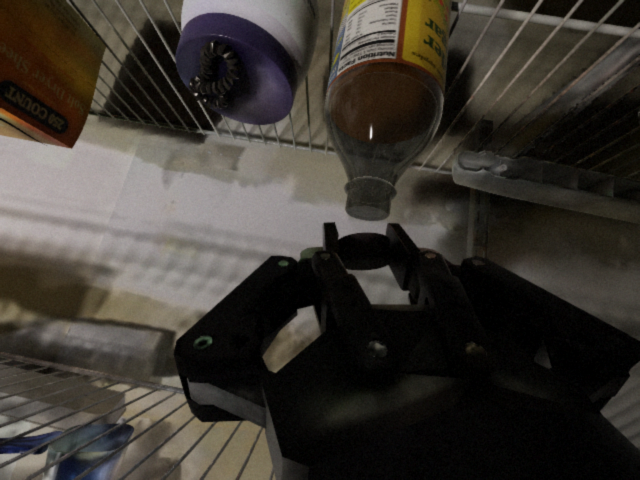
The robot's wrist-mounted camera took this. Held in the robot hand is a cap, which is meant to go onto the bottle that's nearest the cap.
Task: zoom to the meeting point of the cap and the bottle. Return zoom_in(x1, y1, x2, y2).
zoom_in(300, 170, 410, 280)
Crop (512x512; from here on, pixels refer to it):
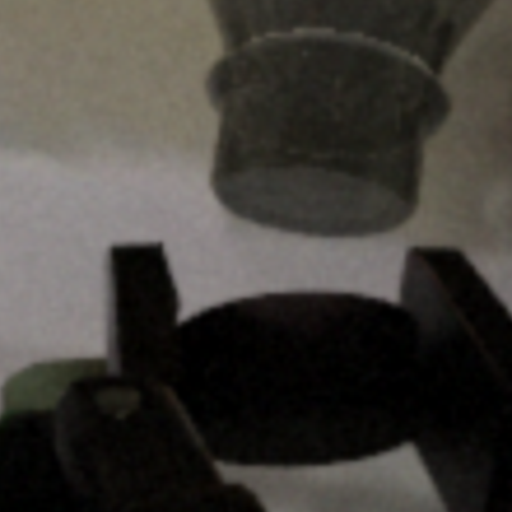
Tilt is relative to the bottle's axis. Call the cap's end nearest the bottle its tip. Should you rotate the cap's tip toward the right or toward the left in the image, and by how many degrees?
Toward the right, 12°
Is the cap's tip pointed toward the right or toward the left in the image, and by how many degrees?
Toward the left, 12°
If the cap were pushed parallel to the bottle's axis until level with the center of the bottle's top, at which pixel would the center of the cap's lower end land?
[309, 226]
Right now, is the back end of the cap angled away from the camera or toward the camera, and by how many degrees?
Toward the camera, 6 degrees
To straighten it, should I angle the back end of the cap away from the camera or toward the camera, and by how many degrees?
Away from the camera, 6 degrees
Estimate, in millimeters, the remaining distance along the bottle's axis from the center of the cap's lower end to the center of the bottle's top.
14.4 mm
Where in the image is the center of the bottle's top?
[309, 205]
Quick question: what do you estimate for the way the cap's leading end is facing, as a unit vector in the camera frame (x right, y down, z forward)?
[-0.01, -0.93, 0.36]
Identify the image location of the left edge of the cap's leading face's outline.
[168, 341]
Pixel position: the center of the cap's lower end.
[292, 337]
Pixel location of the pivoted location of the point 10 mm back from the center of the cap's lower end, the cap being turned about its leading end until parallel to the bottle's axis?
[279, 416]
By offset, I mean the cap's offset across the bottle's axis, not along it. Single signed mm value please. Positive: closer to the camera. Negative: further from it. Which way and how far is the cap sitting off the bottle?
-7.4
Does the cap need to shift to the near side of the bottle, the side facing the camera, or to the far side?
near
